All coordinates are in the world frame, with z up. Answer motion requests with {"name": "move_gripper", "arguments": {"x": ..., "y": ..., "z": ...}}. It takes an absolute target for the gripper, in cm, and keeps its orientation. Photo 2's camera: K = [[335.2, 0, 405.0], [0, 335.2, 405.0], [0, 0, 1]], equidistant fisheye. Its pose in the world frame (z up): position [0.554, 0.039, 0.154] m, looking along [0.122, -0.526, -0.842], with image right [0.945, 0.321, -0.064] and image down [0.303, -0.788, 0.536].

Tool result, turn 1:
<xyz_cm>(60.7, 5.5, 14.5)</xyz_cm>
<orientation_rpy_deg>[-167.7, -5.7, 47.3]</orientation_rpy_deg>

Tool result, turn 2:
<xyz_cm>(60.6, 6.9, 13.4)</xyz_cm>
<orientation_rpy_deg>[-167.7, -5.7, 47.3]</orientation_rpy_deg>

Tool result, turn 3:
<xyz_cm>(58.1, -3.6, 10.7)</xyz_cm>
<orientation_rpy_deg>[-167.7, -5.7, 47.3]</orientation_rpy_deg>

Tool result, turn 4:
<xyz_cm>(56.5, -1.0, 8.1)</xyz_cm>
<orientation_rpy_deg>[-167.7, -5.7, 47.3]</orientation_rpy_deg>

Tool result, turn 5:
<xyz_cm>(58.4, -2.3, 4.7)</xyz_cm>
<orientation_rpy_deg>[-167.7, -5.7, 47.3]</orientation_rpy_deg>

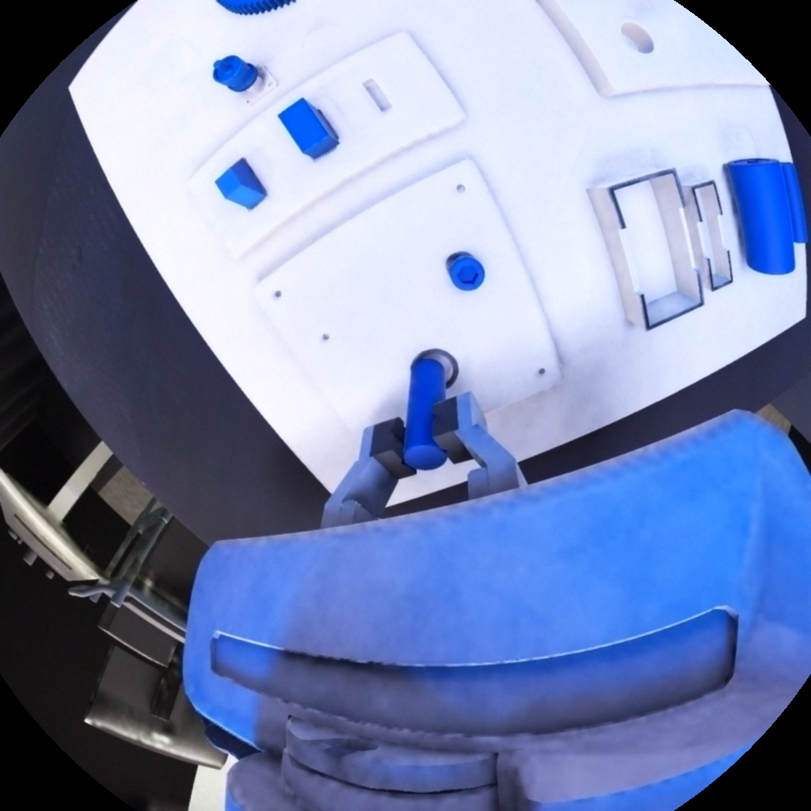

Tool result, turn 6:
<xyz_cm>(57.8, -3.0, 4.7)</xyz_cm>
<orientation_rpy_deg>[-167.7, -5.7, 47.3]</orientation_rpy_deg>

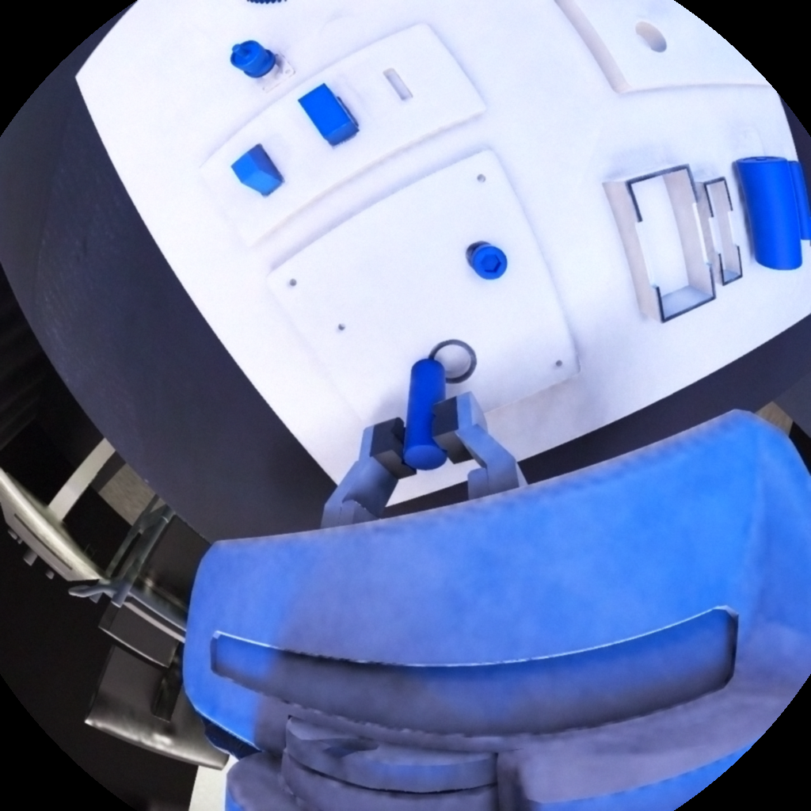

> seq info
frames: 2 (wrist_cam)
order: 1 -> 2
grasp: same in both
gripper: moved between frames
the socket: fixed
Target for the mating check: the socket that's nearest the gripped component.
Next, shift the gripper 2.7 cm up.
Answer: {"name": "move_gripper", "arguments": {"x": 57.8, "y": -3.0, "z": 7.4}}

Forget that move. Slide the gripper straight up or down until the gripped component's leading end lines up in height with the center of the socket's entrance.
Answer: {"name": "move_gripper", "arguments": {"x": 57.8, "y": -3.0, "z": 4.5}}
